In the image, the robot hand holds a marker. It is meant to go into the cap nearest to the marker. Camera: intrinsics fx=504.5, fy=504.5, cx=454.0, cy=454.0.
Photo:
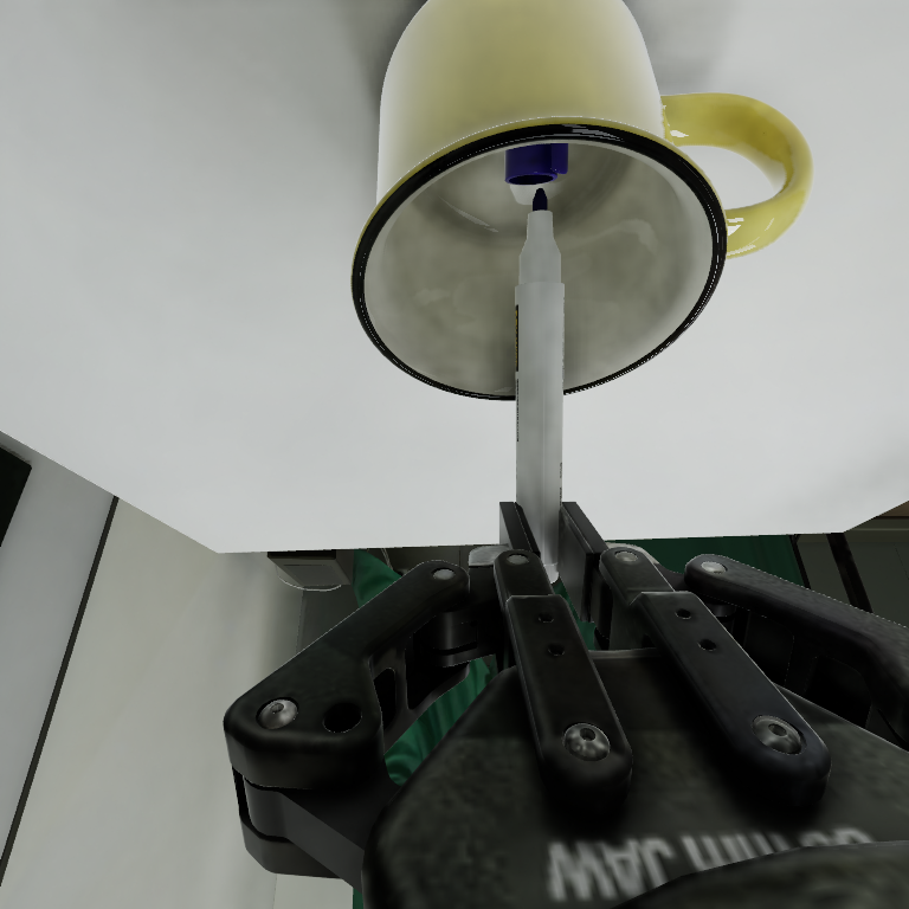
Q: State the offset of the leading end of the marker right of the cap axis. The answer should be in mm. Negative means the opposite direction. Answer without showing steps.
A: 2.8
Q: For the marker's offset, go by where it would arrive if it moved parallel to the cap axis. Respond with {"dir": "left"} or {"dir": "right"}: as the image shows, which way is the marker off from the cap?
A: {"dir": "right"}
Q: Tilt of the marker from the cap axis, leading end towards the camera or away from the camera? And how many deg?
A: 9° away
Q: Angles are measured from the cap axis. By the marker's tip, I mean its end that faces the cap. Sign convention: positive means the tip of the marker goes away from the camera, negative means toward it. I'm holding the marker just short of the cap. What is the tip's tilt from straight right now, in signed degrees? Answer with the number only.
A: 9
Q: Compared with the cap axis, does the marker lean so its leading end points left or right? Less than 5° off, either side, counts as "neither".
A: neither
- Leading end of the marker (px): [540, 187]
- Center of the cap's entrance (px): [530, 179]
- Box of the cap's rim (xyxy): [508, 174, 553, 184]
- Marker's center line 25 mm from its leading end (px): [539, 274]
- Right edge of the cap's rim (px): [553, 178]
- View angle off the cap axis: 79°
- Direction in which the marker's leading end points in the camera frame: [-0.02, -0.99, -0.13]
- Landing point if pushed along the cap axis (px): [540, 179]
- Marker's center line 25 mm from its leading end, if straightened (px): [538, 276]
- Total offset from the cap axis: 2.8 mm
